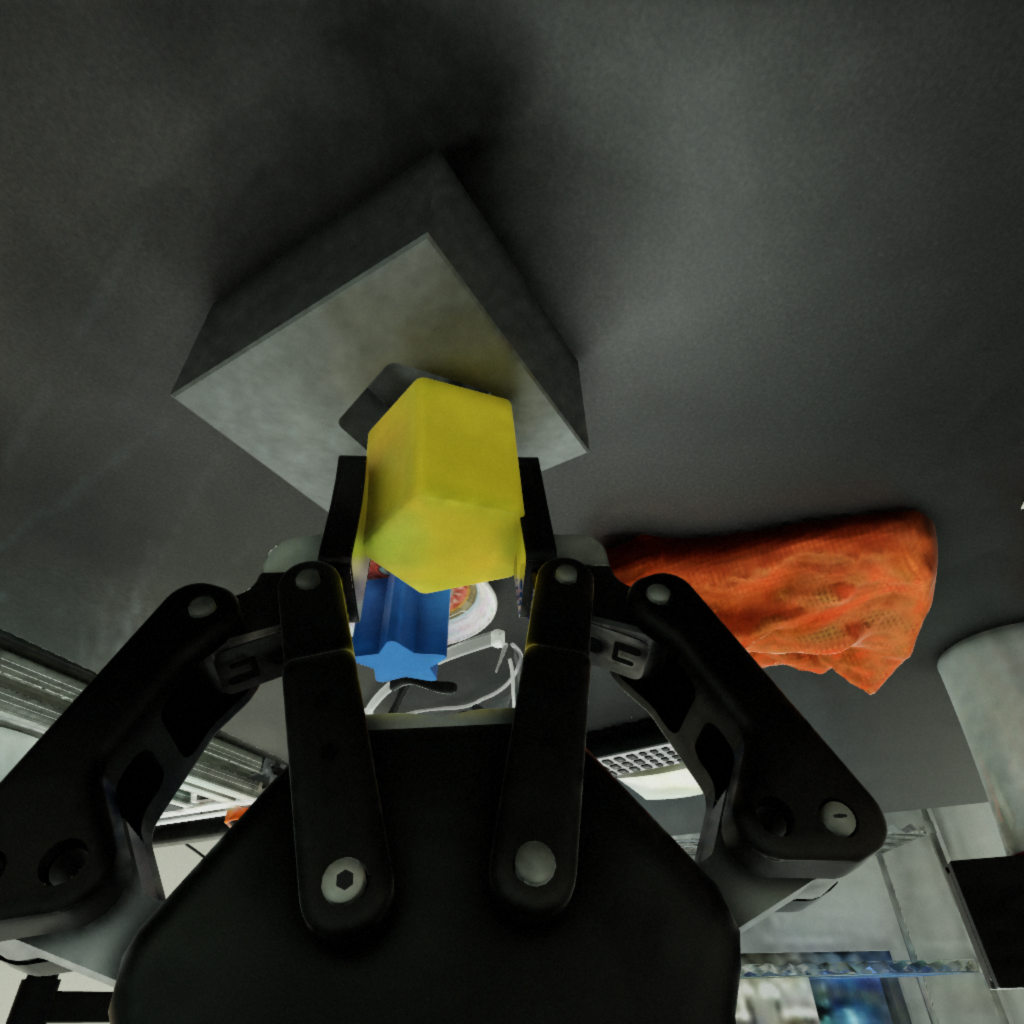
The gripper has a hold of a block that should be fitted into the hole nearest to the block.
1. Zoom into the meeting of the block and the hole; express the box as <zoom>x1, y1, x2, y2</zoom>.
<zoom>280, 300, 600, 620</zoom>
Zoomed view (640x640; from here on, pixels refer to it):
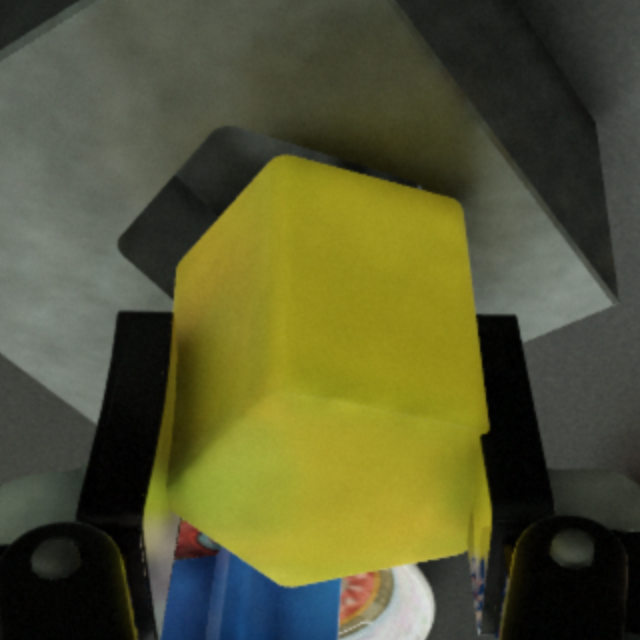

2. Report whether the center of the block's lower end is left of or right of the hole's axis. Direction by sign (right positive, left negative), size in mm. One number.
6.8

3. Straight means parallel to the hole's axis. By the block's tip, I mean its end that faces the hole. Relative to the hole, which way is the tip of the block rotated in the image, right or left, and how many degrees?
Left, 3 degrees

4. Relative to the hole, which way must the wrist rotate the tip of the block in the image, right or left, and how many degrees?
Right, 3 degrees
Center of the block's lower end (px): (331, 268)
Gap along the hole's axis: 2.2 mm
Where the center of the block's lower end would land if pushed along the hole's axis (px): (331, 256)
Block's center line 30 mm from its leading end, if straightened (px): (320, 437)
